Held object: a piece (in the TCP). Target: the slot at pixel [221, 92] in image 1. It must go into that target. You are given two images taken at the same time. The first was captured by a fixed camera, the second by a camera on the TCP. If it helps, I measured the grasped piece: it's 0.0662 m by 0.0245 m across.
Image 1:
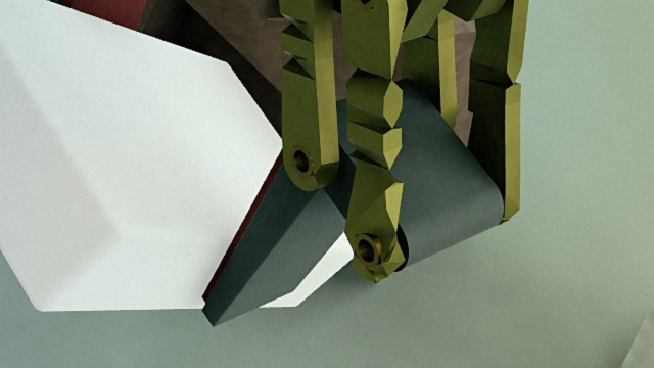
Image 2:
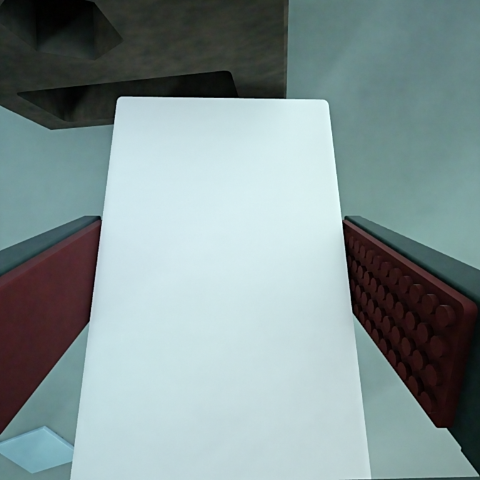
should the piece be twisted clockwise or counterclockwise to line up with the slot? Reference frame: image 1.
counterclockwise
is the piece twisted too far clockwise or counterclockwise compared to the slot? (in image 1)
clockwise
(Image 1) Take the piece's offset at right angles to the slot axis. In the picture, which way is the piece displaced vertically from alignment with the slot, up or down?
Down
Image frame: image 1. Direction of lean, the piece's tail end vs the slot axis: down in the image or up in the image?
Up
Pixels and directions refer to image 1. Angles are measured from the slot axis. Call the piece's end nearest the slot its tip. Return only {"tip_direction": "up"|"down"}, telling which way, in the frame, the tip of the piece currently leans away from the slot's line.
{"tip_direction": "down"}
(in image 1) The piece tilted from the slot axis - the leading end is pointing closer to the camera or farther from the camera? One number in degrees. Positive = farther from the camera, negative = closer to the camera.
+13.7
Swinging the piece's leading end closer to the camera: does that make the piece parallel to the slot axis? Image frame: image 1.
Yes
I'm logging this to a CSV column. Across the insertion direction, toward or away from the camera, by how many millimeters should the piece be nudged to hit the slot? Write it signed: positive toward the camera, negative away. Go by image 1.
-14
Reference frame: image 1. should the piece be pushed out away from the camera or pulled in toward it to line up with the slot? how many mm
pushed out away from the camera, 14 mm
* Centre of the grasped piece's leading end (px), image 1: (260, 181)
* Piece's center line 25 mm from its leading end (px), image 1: (212, 173)
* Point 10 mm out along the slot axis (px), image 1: (197, 96)
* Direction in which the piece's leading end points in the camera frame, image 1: [0.43, 0.08, 0.90]
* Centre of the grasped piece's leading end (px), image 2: (224, 120)
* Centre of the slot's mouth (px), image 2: (136, 100)
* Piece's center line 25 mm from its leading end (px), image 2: (224, 186)
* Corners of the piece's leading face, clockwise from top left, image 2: (116, 93), (329, 97), (311, 142), (136, 140)
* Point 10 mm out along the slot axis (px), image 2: (137, 129)
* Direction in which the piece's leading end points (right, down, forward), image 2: [-0.01, -0.95, 0.31]
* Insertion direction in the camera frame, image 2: [-0.04, -1.00, 0.01]
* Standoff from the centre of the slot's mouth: 7 mm
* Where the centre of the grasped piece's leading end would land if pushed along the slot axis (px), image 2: (223, 100)
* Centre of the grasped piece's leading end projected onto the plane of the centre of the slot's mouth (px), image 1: (277, 178)
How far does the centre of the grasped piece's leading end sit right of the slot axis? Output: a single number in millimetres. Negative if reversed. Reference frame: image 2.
+29
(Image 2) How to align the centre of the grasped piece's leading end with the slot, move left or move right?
Left
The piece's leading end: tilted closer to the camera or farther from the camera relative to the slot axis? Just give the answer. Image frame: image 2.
Farther
